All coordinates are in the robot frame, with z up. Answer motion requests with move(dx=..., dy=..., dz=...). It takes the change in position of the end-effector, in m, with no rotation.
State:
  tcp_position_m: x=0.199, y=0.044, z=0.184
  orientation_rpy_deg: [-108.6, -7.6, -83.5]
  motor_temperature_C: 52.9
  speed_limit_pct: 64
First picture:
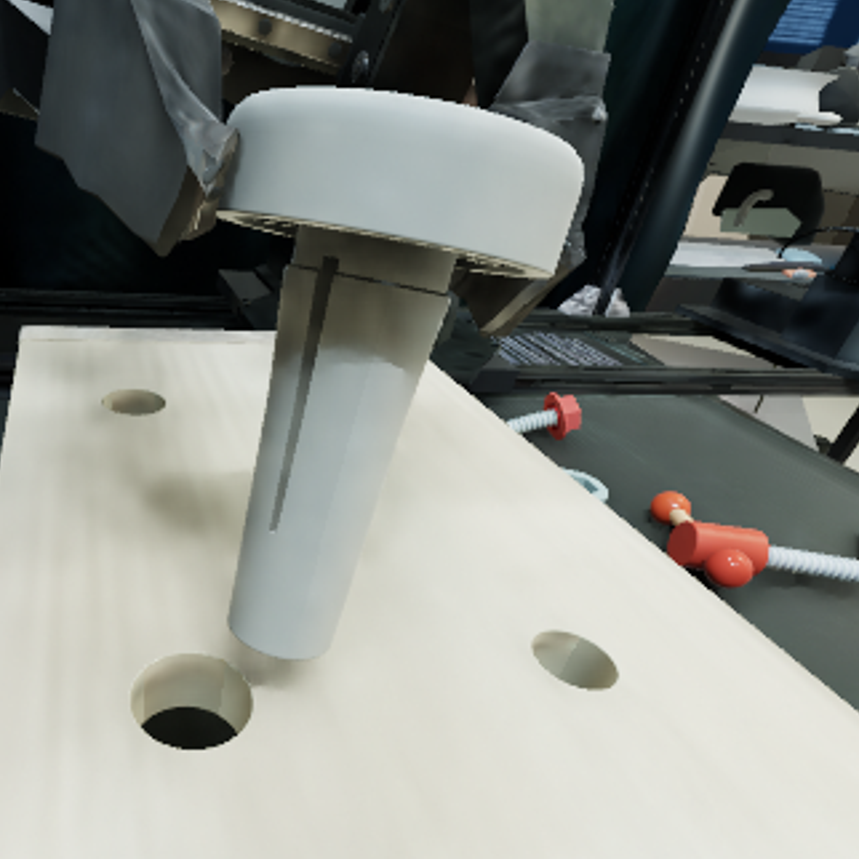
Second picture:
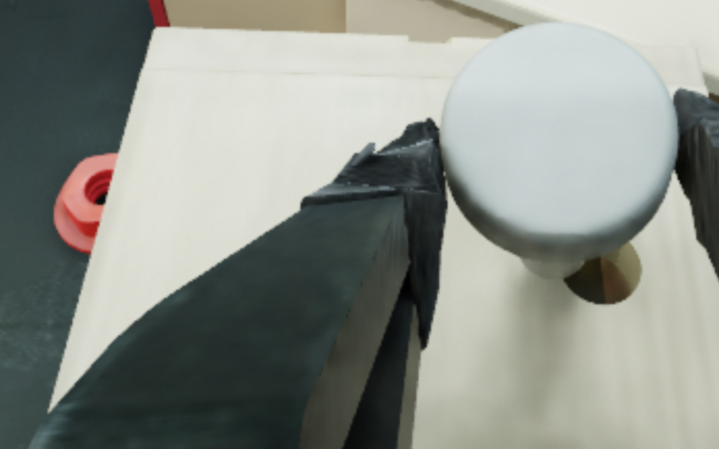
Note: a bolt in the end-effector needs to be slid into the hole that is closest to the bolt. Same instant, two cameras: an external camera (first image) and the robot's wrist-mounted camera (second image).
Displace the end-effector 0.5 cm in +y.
move(dx=0.000, dy=0.005, dz=0.000)

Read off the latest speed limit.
64%

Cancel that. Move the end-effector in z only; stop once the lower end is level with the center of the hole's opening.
move(dx=0.000, dy=0.000, dz=-0.010)
